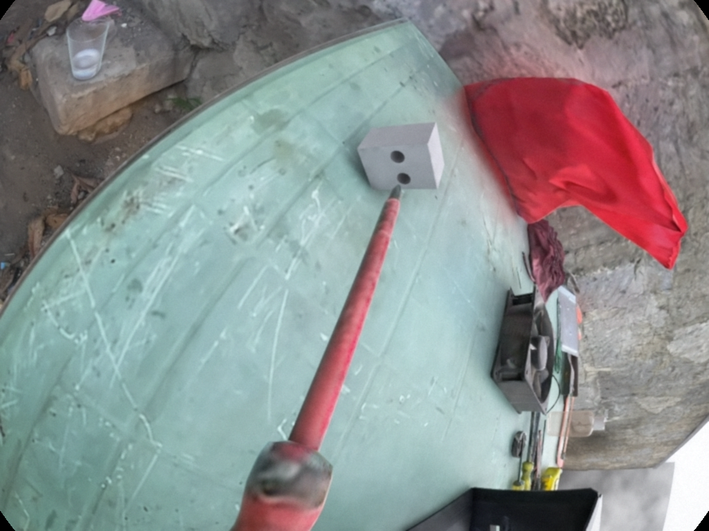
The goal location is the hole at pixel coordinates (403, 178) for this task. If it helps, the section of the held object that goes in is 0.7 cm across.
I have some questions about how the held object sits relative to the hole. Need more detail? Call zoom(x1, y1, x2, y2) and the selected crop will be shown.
zoom(340, 120, 440, 220)
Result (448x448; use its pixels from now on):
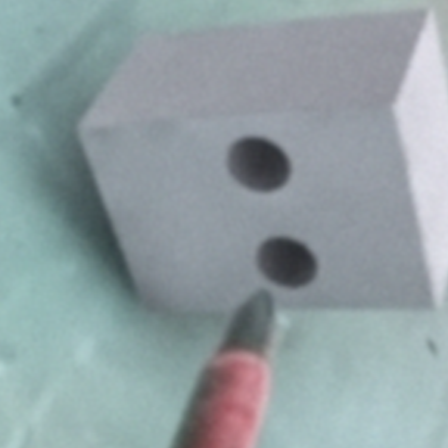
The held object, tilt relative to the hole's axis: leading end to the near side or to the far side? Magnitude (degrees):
14° to the far side
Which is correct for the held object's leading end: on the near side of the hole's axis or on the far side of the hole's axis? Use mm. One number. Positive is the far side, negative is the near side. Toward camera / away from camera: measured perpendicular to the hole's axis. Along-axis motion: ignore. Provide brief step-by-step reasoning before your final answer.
Leading end at [261, 298], hole at [286, 262]
Gap along the axis ≈ 18.6 mm
Pushed straight in, it lands at [296, 219]
Its miss has a component of 44.1 px to the near side
Scale that way ≈ 5.45 px/mm
Offset = 44.1 / 5.45 = 8.1 mm
Final answer: -8.1
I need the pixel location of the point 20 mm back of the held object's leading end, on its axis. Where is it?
[236, 372]
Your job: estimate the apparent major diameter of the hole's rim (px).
64
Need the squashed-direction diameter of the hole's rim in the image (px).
49
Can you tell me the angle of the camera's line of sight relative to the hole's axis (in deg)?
40
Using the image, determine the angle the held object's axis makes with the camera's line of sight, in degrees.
27
